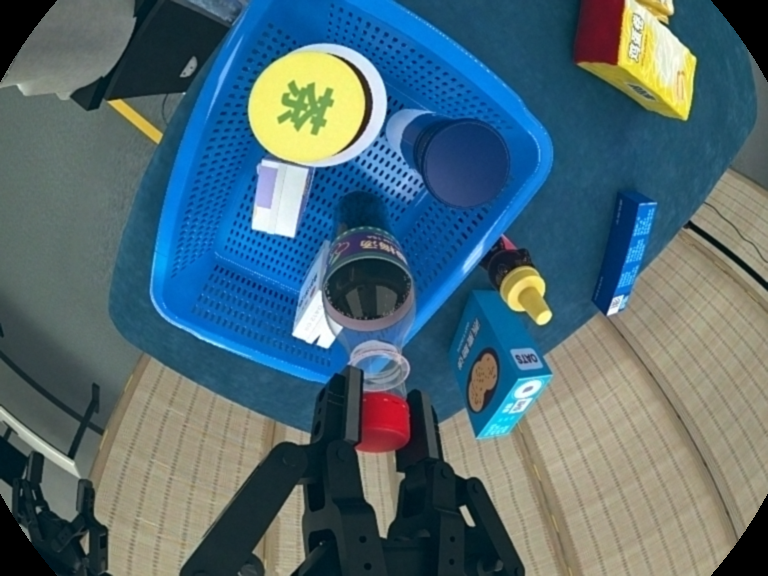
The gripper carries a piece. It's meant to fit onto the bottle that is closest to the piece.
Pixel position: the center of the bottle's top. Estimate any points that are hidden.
(380, 399)
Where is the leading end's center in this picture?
(375, 409)
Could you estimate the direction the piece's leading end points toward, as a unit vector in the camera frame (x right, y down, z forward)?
[-0.01, -0.59, 0.81]
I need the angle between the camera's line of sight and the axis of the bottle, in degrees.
57
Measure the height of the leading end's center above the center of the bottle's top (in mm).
4
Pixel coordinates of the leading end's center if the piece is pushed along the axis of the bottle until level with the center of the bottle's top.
(375, 403)
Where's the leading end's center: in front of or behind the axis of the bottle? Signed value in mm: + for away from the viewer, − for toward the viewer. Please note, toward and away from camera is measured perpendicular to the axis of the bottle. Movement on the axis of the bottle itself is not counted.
3
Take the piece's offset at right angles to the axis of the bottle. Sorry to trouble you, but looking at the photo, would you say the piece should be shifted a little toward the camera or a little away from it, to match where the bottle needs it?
toward
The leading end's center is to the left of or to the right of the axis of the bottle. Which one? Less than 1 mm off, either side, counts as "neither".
left
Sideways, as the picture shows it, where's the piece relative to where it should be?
Too far left
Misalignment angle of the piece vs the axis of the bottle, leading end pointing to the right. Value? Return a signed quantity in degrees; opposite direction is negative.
5
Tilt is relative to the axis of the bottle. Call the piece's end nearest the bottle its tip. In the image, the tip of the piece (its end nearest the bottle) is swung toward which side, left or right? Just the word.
right
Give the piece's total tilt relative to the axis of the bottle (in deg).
5
